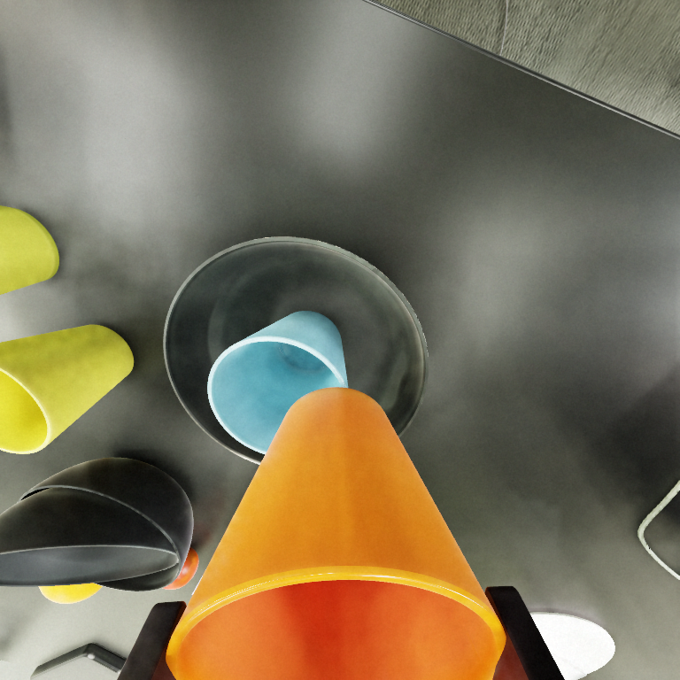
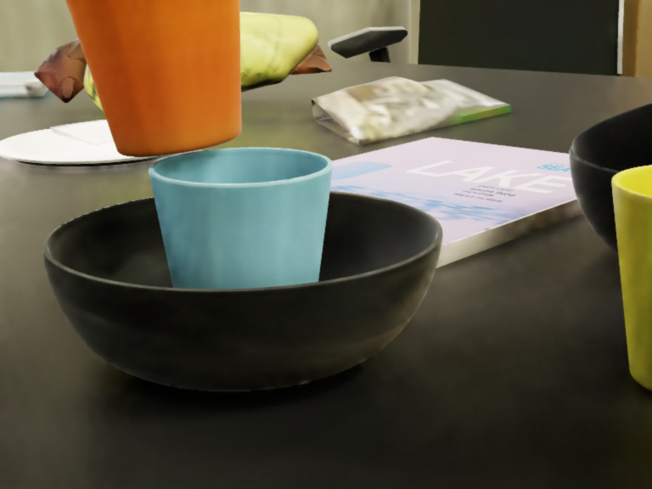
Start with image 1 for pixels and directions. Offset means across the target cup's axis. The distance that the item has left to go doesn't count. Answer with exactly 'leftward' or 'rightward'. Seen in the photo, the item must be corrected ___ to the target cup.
leftward
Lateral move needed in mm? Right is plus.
-33.5 mm
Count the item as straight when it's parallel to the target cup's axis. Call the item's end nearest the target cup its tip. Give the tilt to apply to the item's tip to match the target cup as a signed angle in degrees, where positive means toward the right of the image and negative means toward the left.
+6°
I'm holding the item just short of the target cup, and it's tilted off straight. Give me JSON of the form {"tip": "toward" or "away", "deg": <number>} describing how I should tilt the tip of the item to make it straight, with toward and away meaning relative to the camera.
{"tip": "toward", "deg": 3}
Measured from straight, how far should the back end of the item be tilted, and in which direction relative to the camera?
3°, away from the camera
